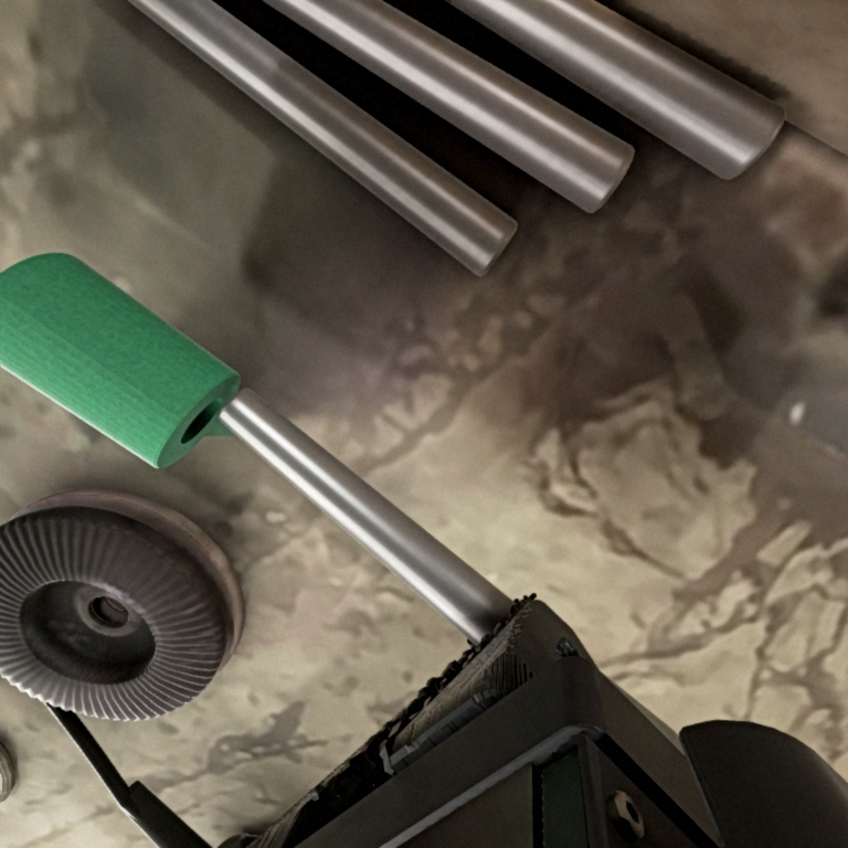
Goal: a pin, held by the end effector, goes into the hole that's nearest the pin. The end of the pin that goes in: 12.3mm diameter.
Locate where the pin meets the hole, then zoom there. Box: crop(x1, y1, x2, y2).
crop(150, 260, 400, 510)
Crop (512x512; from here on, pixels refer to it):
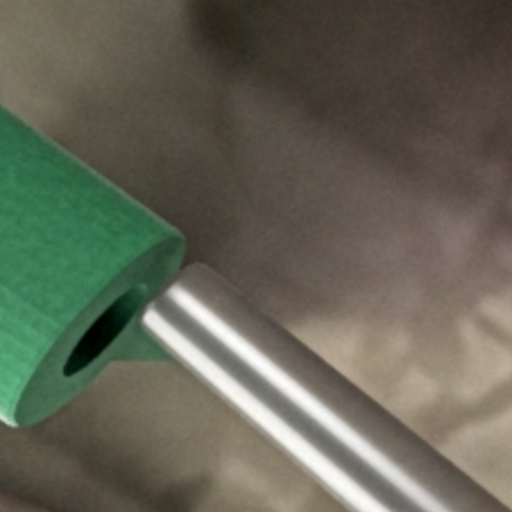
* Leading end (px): [168, 291]
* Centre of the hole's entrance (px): [106, 329]
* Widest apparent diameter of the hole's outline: 121 px
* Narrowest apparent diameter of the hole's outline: 27 px
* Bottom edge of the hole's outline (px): [65, 376]
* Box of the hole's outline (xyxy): [63, 283, 145, 376]
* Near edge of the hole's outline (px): [92, 323]
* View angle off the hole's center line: 77 degrees
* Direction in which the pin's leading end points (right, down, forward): [-0.74, -0.66, -0.11]
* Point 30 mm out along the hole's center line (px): [313, 472]
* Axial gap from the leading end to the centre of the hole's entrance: 3.3 mm
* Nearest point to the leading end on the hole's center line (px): [129, 346]
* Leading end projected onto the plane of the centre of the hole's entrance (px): [144, 274]
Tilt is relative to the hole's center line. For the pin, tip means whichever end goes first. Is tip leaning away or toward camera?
away
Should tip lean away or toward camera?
toward
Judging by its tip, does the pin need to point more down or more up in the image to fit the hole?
down
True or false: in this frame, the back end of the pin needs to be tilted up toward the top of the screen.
True
